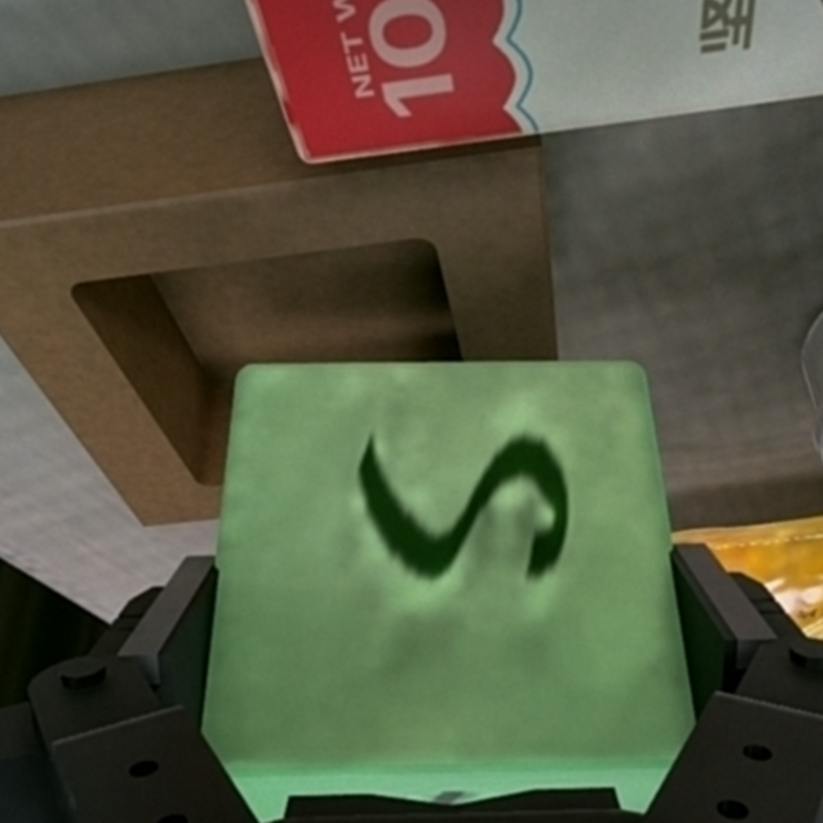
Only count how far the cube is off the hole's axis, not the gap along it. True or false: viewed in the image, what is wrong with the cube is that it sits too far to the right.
True

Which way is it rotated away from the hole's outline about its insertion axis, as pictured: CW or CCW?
CW

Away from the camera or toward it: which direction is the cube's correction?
Away from the camera.

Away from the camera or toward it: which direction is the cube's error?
Toward the camera.

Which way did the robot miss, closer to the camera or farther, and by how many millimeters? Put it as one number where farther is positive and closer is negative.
-3.8 mm

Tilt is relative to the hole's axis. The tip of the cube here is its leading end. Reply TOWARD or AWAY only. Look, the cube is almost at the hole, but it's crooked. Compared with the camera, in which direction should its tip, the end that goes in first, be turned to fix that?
AWAY
